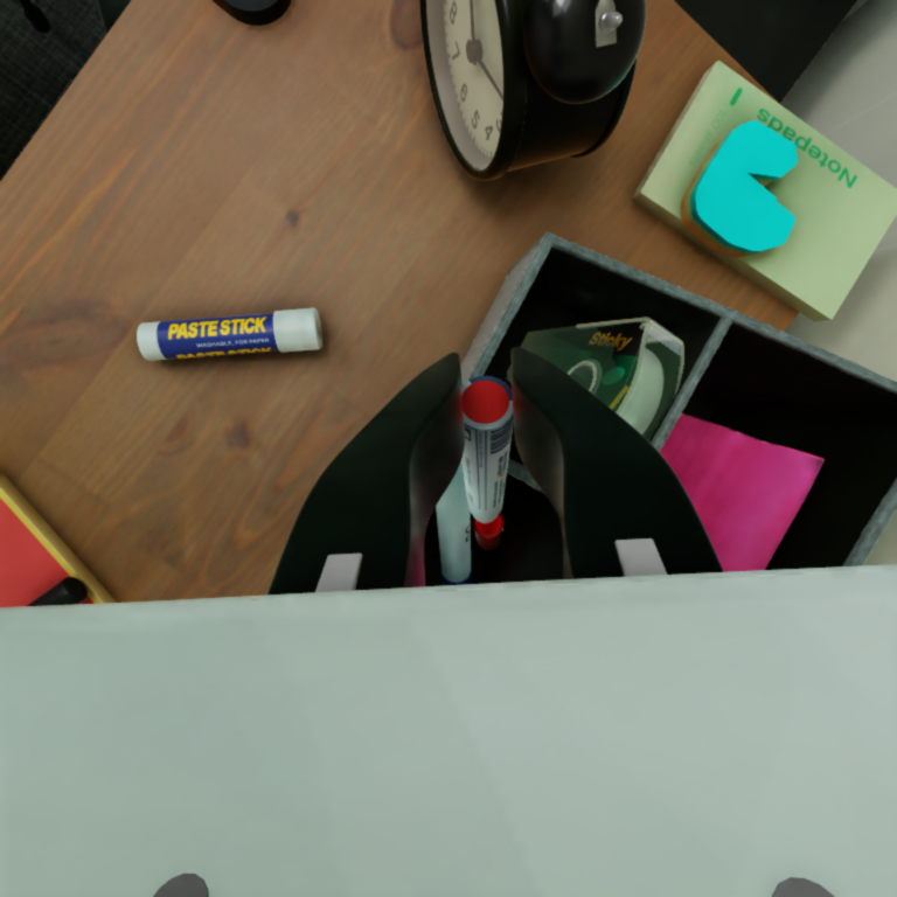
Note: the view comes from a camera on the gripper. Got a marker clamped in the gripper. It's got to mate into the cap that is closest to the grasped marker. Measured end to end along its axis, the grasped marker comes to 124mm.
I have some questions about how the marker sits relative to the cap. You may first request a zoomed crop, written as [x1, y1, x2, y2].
[410, 460, 530, 580]
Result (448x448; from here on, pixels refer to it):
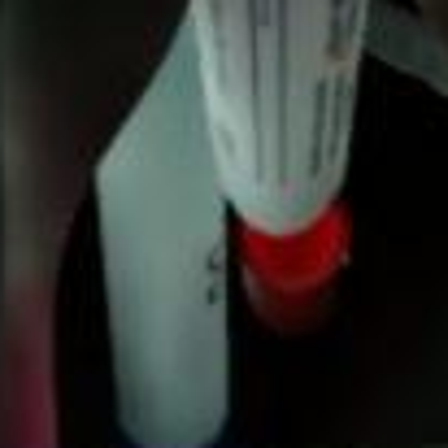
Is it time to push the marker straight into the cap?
Yes. It's lined up and straight, so push it straight in.
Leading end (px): [280, 225]
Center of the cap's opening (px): [292, 231]
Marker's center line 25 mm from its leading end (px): [280, 169]
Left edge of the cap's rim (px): [244, 232]
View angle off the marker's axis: 15 deg
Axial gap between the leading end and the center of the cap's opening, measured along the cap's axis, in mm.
Unclear when looking along the axis: probably 0 to 20 mm. A side view would help.
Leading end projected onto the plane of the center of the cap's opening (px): [280, 228]
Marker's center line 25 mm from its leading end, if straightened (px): [278, 171]
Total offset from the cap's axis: 2 mm
